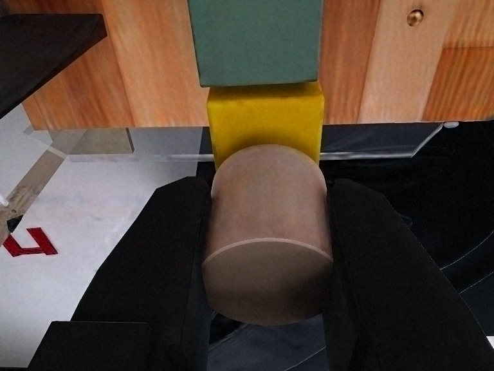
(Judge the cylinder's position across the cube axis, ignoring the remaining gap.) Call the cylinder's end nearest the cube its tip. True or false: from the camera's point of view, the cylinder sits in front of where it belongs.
False
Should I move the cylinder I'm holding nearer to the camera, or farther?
I should move it nearer.
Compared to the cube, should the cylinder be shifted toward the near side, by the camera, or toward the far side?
Toward the near side, 6.6 mm.
